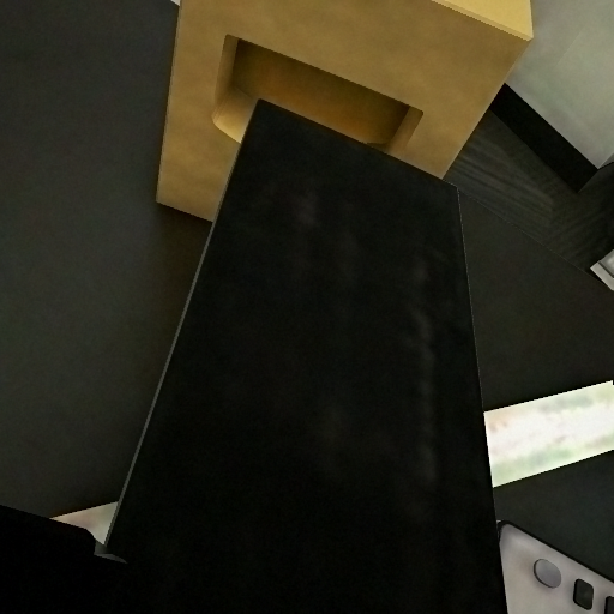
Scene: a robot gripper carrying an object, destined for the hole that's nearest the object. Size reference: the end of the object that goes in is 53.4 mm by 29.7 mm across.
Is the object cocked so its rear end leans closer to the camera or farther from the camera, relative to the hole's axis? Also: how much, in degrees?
Closer, 6°
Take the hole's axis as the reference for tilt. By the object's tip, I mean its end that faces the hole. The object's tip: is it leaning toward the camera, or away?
away
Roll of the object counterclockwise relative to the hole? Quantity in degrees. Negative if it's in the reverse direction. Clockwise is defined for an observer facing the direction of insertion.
-5
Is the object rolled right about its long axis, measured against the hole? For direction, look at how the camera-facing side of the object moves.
Yes
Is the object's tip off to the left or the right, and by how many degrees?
The left, 4°
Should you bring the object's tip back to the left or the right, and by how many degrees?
The right, 4°
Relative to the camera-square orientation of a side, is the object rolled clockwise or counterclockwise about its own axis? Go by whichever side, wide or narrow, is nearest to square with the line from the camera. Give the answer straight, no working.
Clockwise
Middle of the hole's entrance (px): (309, 121)
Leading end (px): (337, 187)
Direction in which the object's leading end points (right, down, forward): [0.11, -0.72, 0.69]
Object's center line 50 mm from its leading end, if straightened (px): (297, 344)
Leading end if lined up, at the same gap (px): (290, 179)
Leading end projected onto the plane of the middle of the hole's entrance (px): (352, 127)
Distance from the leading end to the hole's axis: 12.2 mm
